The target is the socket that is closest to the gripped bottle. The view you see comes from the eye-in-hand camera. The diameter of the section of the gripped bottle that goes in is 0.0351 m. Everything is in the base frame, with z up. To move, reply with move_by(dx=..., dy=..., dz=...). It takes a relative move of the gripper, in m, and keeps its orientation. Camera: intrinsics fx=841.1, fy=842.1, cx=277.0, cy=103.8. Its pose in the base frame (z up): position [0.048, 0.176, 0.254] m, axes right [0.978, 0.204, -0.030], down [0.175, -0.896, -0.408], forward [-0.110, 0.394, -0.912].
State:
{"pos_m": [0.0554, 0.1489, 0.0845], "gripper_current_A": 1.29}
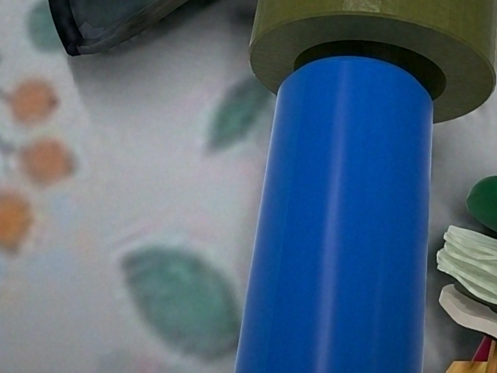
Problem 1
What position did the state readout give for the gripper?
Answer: [0.0554, 0.1489, 0.0845]
